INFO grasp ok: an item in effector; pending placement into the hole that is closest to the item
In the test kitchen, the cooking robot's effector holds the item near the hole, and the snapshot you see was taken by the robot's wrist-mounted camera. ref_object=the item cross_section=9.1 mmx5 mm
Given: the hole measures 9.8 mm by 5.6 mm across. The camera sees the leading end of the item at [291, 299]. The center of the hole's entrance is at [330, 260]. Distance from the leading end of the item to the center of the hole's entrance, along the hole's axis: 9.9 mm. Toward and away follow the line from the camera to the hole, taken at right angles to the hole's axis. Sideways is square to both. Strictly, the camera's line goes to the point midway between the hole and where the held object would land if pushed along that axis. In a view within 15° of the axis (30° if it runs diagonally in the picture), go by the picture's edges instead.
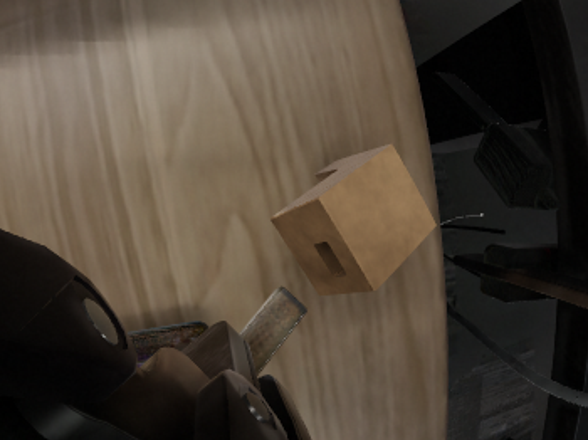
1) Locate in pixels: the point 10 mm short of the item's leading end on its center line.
[268, 329]

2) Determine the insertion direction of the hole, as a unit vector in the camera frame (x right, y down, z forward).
[0.71, -0.56, 0.43]

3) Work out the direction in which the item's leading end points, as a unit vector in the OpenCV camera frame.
[0.59, -0.67, 0.45]

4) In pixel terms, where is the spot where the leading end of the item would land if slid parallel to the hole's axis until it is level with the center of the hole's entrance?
[317, 276]

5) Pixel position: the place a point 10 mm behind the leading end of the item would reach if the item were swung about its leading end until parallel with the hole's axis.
[263, 324]

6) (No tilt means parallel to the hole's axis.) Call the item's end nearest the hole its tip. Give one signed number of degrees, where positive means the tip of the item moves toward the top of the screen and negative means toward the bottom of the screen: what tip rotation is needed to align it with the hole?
-9

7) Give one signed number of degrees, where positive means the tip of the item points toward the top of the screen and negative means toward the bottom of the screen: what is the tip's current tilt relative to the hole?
9

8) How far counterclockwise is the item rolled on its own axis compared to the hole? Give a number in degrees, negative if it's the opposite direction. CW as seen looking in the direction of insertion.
12

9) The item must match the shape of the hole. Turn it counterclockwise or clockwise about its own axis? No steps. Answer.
clockwise

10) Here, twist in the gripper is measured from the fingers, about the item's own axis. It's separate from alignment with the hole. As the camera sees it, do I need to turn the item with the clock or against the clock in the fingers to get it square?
with

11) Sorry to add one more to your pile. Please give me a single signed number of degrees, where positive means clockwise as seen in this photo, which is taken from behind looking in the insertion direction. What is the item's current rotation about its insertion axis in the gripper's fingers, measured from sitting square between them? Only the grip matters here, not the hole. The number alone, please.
-12

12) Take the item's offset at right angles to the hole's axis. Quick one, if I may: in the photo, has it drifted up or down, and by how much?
Down, 1.0 mm

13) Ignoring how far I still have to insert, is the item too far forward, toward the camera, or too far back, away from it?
It's too far back.

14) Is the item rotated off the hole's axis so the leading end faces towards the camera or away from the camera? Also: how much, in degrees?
0 degrees

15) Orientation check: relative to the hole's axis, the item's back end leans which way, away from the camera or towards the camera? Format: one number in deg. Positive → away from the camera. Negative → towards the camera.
0

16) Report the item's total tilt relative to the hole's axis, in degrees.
9
